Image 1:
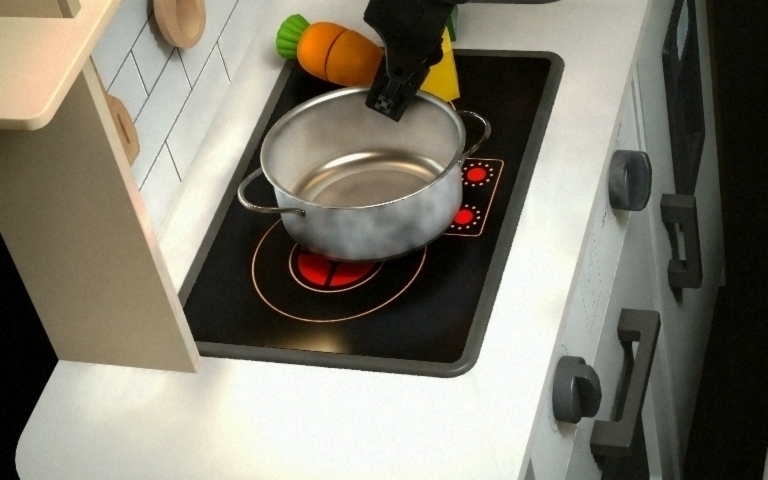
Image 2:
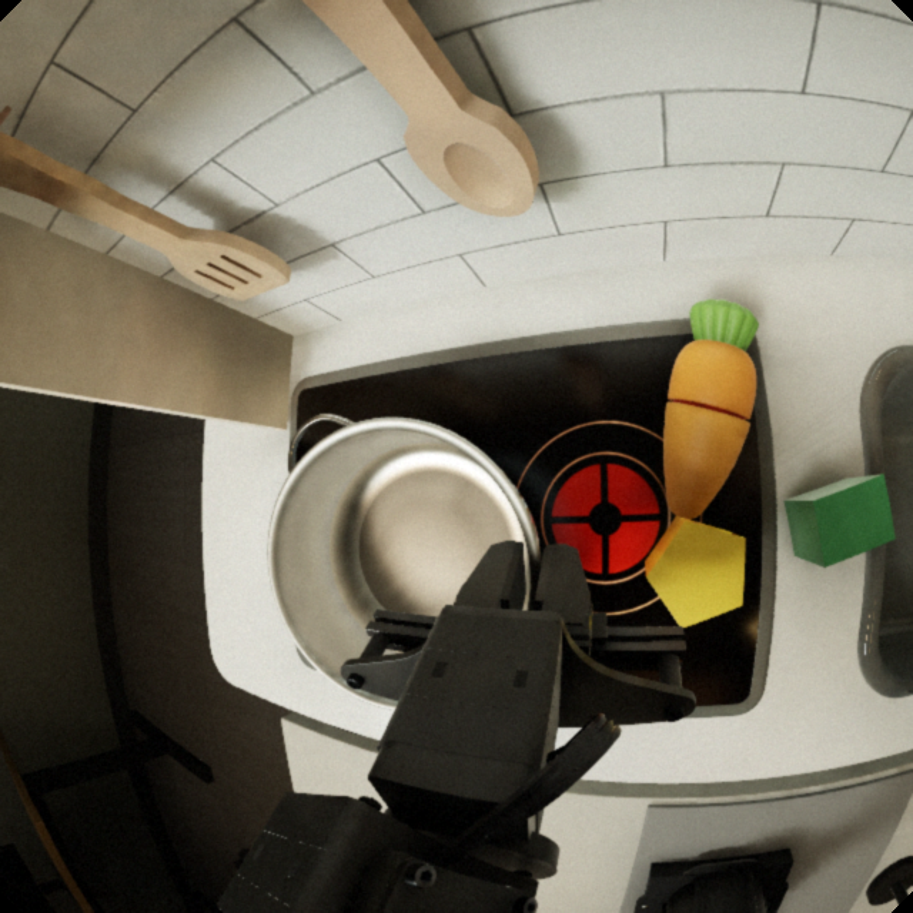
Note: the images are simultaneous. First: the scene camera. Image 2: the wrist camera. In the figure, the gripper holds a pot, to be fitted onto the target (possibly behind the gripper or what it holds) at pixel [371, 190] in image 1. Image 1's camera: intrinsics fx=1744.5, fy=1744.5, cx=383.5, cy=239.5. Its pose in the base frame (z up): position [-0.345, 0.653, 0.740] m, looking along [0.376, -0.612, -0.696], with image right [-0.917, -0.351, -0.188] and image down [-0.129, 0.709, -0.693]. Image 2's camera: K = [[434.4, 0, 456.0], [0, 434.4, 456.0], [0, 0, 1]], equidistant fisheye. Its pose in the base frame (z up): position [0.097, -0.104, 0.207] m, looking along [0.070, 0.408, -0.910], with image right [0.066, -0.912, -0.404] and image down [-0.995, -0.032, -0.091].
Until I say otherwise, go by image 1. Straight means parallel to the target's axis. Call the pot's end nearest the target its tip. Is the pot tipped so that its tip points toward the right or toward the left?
Its tip points toward the left.
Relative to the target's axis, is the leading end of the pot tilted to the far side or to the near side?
near side
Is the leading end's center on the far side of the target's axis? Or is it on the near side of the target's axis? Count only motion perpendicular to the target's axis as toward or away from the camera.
near side
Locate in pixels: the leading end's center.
(373, 211)
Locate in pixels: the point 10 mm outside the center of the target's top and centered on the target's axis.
(368, 179)
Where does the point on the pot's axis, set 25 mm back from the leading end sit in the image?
(368, 179)
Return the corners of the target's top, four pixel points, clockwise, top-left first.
(299, 50), (553, 57), (459, 364), (168, 338)
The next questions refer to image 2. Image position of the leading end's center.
(431, 553)
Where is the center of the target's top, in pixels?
(489, 530)
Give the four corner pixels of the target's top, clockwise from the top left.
(297, 390), (741, 328), (749, 703), (302, 658)
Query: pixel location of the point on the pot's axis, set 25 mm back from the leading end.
(411, 562)
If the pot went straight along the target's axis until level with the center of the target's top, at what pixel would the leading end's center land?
(440, 551)
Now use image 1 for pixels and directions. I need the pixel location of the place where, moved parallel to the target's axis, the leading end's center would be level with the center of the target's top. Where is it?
(376, 223)
